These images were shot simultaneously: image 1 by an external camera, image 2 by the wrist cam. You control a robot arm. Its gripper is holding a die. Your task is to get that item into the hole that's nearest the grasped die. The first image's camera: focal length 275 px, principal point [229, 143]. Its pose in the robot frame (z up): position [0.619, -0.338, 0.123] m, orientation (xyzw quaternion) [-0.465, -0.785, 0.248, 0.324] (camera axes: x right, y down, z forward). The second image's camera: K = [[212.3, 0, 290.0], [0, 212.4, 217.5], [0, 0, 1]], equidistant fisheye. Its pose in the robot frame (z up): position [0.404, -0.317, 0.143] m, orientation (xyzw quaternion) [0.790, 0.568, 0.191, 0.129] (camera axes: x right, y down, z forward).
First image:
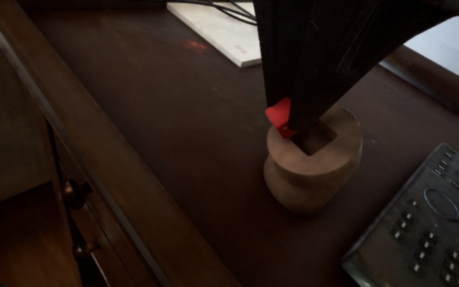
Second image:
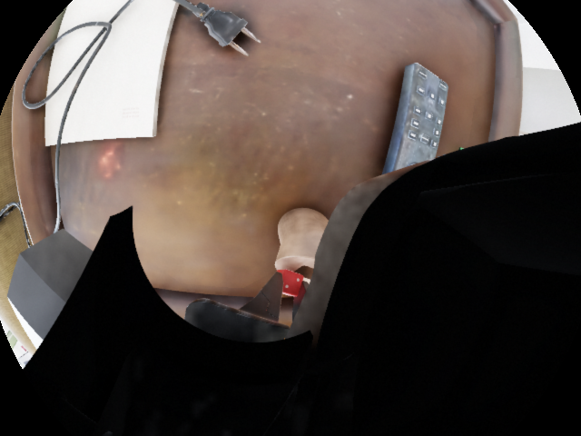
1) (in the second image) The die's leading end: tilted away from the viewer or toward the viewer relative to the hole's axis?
Toward
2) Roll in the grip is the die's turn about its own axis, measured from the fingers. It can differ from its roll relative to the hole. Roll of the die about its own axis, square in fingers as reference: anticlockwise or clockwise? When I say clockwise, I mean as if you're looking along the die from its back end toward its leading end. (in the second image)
Clockwise
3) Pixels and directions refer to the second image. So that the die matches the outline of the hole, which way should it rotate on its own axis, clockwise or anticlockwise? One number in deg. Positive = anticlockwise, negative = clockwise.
10
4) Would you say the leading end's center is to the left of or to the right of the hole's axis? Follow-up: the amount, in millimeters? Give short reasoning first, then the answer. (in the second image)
Leading end at [290, 272], hole at [310, 274]
Gap along the axis ≈ 1.7 mm
Pushed straight in, it lands at [291, 269]
Its miss has a component of 20.3 px to the left
Scale that way ≈ 1.58 px/mm
Offset = 20.3 / 1.58 = 12.8 mm
Final answer: Left, 12.8 mm
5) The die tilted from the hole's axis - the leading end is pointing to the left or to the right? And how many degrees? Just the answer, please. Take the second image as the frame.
Right, 2°
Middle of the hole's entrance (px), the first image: [311, 135]
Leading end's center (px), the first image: [289, 125]
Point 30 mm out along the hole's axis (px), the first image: [304, 94]
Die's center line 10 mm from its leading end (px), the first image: [283, 115]
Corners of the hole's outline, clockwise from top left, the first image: [285, 135], [314, 115], [339, 135], [308, 157]
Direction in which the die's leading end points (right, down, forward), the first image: [0.47, 0.44, 0.77]
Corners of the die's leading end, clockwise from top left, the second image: [276, 269], [285, 268], [305, 275], [294, 275]
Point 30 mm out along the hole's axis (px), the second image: [300, 320]
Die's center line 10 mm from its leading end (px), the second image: [286, 287]
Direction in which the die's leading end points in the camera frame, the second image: [0.27, -0.88, 0.40]
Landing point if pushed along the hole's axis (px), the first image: [290, 127]
